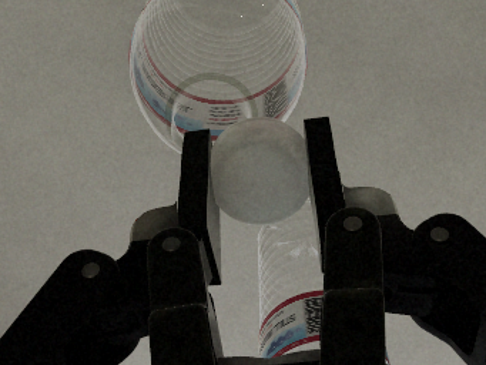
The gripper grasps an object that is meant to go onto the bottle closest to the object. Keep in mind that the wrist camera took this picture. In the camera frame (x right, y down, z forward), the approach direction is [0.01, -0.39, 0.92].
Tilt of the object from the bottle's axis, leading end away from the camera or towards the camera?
Away
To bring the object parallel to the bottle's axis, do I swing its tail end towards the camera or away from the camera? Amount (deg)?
5.9 degrees away
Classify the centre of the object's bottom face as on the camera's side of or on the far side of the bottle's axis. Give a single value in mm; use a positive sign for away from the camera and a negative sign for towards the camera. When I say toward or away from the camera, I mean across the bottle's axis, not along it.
5.9
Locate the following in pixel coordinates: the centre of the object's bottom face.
(260, 164)
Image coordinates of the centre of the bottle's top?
(210, 132)
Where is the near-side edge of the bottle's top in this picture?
(209, 95)
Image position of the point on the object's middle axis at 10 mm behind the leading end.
(260, 179)
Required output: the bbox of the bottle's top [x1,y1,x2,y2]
[171, 96, 249, 166]
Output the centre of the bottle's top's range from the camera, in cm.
20.0 cm
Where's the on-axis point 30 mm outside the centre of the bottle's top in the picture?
(206, 185)
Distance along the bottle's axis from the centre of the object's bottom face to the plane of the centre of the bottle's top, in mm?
8.2 mm
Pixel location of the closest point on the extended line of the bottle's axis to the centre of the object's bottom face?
(209, 145)
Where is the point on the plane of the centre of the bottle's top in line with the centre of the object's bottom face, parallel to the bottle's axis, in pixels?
(259, 150)
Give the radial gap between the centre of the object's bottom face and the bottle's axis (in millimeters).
15.2
